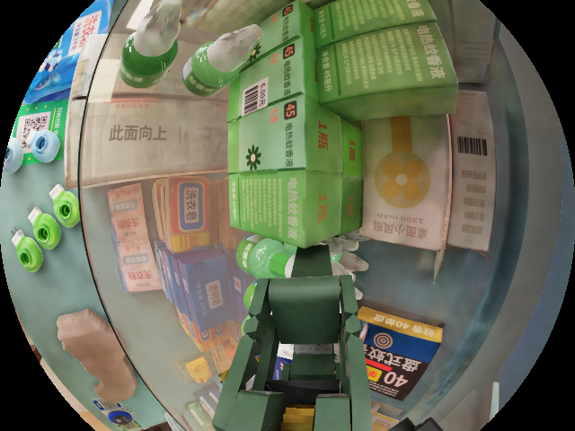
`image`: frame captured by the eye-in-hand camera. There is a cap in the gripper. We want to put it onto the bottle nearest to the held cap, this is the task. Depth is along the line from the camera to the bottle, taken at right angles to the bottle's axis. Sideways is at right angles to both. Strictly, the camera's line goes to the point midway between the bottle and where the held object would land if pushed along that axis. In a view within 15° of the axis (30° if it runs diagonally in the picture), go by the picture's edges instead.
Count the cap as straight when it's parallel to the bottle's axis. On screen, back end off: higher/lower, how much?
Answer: Lower, 8°

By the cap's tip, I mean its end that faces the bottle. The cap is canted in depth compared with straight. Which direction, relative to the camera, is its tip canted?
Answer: Away from the camera

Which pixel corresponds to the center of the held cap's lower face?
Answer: [298, 266]

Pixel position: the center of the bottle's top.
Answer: [290, 268]

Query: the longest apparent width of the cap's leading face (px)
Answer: 33

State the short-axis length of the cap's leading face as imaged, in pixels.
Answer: 23

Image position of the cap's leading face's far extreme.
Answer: [308, 270]

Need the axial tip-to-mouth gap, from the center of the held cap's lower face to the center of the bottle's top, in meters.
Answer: 0.0064

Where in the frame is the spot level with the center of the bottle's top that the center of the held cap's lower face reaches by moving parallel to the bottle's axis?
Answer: [292, 264]
